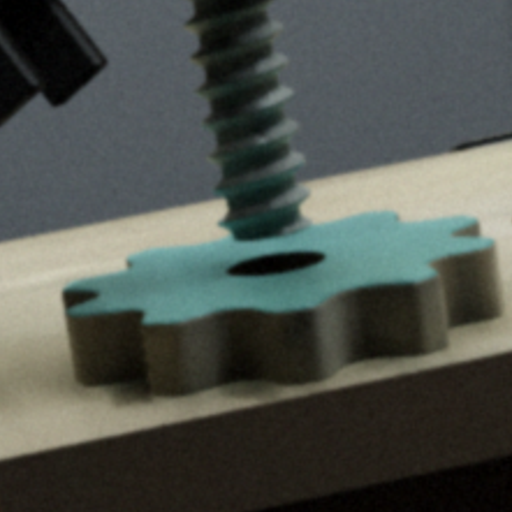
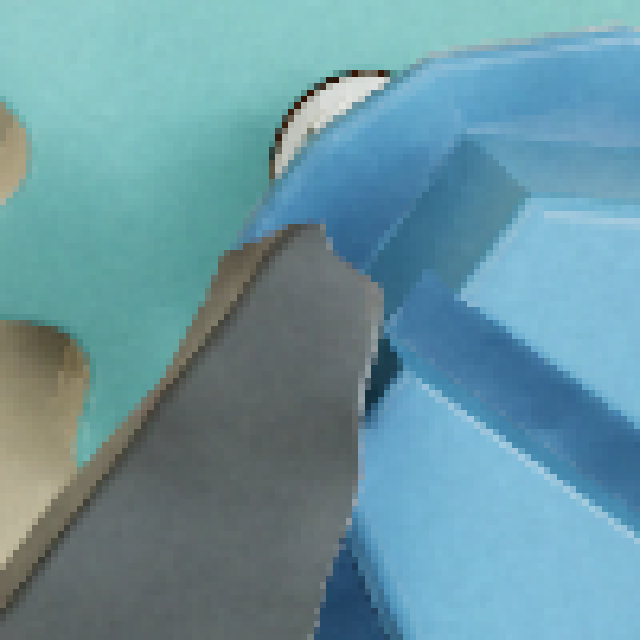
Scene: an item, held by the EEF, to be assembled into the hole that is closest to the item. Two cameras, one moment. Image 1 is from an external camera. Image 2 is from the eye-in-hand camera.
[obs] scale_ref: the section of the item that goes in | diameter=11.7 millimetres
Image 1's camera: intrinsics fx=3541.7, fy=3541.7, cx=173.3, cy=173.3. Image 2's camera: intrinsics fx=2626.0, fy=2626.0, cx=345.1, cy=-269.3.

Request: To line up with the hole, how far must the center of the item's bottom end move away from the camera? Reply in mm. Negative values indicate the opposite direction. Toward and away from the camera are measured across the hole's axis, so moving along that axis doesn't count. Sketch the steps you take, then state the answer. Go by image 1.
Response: Image 1: leading end at [270, 234], hole at [275, 263]
Image 2: leading end at [359, 154], hole at [360, 160]
Let g be the gap along the axis, d the offset away from image 1's camera, and s the offset to the right in image 1
s ≈ -0.1 mm
In image 1 it looks 3.6 mm out along the axis: 0.98 g + 0.2 d = 3.6
In image 2 it looks -0.4 mm out along the axis: 0.38 g - 0.91 d + 0.17 s = -0.4
Solving: g = 3.3 mm, d = 1.8 mm
Answer: -1.8

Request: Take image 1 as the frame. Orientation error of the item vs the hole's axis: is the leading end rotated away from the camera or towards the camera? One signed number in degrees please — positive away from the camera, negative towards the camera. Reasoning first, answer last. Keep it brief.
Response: If it were straight, the item would be seen about 79° from end-on
It's seen about 83° from end-on
Its back end leans 83 - 79 = 4° away from the camera, so its leading end points towards the camera
Answer: -4

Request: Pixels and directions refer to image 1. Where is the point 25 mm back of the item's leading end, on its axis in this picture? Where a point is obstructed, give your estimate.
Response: [235, 29]

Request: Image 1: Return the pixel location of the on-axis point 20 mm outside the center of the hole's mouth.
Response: [250, 101]

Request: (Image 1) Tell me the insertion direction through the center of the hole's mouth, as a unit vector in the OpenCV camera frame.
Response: [0.16, 0.97, 0.17]

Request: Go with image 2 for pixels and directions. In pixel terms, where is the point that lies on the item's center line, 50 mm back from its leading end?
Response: [590, 411]

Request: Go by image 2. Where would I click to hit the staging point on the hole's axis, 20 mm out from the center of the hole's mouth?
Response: [448, 262]

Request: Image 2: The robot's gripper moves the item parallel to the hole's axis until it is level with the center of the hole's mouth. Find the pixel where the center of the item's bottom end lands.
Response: [346, 139]

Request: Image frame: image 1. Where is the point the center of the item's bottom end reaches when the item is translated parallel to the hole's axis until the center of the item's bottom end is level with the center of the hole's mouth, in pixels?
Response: [274, 260]
